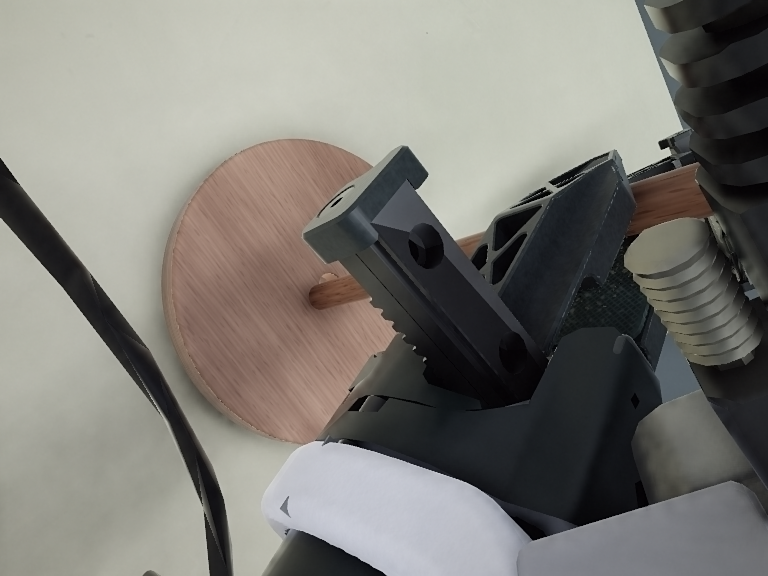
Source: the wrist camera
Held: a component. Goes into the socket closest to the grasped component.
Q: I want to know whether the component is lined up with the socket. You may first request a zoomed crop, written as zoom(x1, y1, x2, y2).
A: zoom(270, 240, 390, 360)
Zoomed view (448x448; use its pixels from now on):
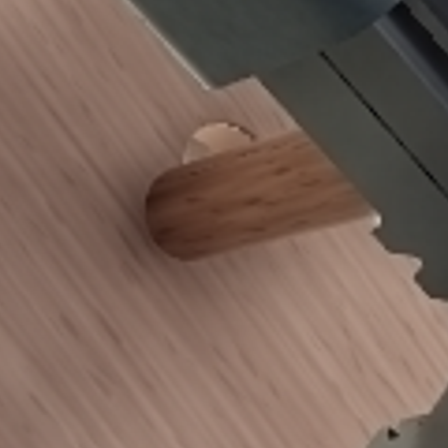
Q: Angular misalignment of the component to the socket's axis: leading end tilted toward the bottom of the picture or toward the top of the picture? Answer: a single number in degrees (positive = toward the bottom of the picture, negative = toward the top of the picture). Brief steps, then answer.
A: Leading end at (184, 214)
30 mm back along its center line: (318, 176)
If it were straight, that would be at (323, 173)
The difference has a component of 1.6 px toward the bottom of the picture
At about 8.94 px/mm, that's 1.6 / 8.94 = 0.2 mm
Its tail end leans asin(0.2 / 30) = 0° that way
So: 0
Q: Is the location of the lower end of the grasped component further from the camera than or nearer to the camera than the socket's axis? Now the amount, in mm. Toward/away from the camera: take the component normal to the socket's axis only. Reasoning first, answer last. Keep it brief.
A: Leading end at (184, 214), socket at (228, 172)
Gap along the axis ≈ 0.3 mm
Pushed straight in, it lands at (183, 214)
Its miss has a component of 55.4 px nearer to the camera
Scale that way ≈ 6.74 px/mm
Offset = 55.4 / 6.74 = 8.2 mm
So: nearer, 8.2 mm
